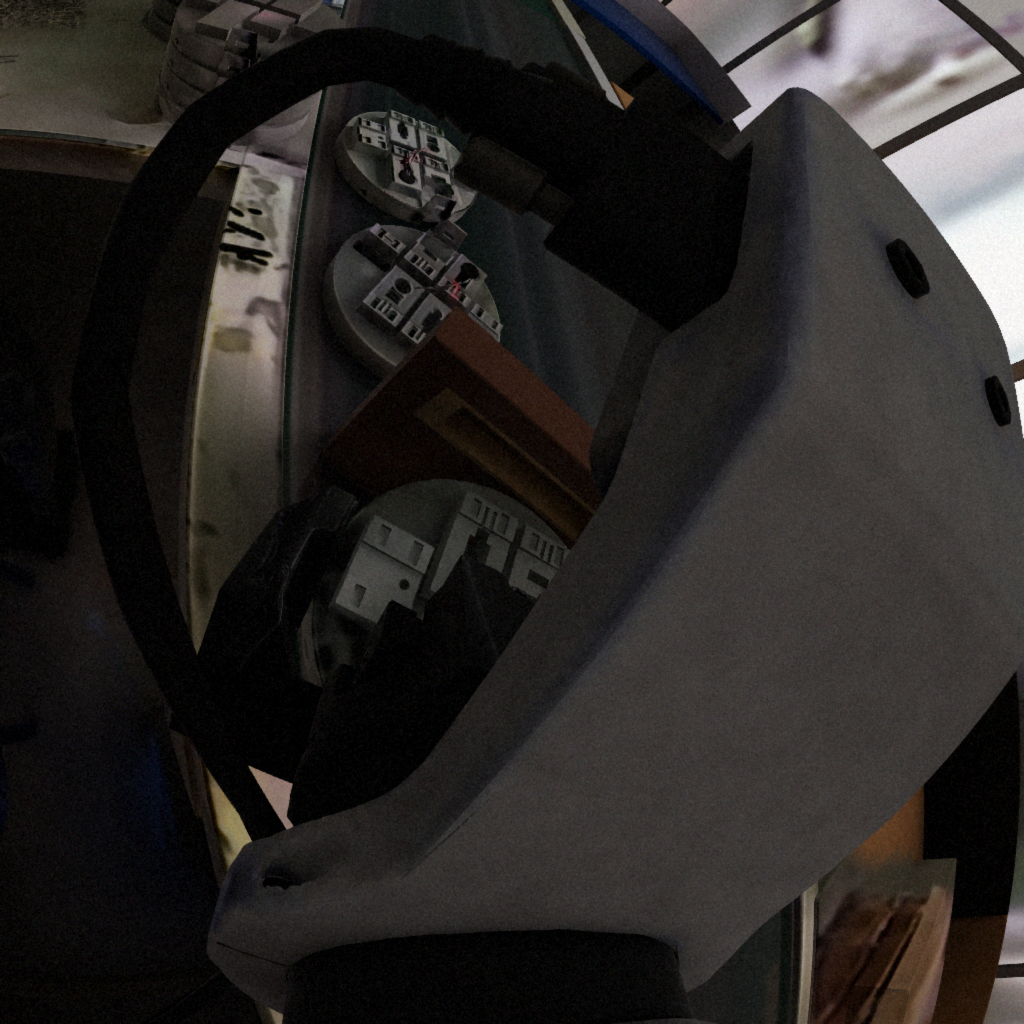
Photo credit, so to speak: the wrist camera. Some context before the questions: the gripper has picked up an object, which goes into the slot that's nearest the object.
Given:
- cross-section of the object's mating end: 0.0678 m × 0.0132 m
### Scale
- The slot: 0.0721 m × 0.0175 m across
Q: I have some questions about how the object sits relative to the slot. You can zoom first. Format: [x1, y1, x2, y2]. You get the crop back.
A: [310, 350, 670, 710]
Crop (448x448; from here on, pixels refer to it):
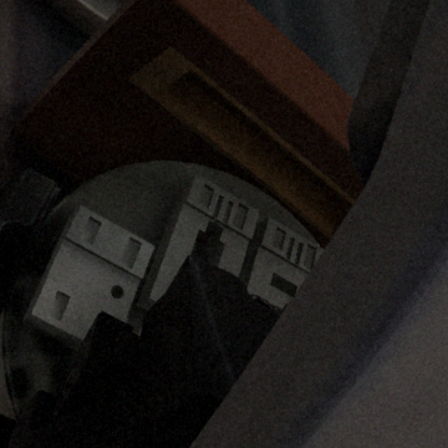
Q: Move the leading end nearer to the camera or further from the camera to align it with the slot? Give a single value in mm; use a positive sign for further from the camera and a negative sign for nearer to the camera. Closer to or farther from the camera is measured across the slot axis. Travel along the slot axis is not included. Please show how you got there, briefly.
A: Leading end at (246, 195), slot at (268, 160)
Gap along the axis ≈ 4.2 mm
Pushed straight in, it lands at (251, 184)
Its miss has a component of 29.0 px further from the camera
Scale that way ≈ 1.96 px/mm
Offset = 29.0 / 1.96 = 14.8 mm
Final answer: -14.8
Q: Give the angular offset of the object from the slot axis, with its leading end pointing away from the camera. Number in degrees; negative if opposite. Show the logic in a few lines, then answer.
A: If it were straight, the object would be seen about 57° from end-on
It's seen about 55° from end-on
Its back end leans 57 - 55 = 2° nearer to the camera, so its leading end points further from the camera
Final answer: 2
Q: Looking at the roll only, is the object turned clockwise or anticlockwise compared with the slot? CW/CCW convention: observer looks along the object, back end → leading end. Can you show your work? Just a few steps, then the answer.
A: Across its leading end, its midline runs from (213, 175) to (279, 215)
Matched to the slot, that would run from (215, 173) to (276, 216)
So it's rolled about 7° anticlockwise
Final answer: anticlockwise
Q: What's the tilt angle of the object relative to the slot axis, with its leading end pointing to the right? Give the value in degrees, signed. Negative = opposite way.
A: -4
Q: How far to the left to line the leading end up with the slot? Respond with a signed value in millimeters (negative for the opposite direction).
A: -2.1
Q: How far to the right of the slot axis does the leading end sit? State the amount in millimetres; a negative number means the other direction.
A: -2.1
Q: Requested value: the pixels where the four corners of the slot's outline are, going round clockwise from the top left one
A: (155, 94), (190, 68), (372, 222), (331, 235)
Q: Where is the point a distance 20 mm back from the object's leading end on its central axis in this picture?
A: (229, 250)
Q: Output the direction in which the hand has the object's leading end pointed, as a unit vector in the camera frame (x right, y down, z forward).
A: [0.24, -0.79, 0.57]
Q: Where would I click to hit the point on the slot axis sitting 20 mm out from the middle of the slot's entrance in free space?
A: (246, 216)
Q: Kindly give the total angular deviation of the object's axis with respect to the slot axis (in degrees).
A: 4°
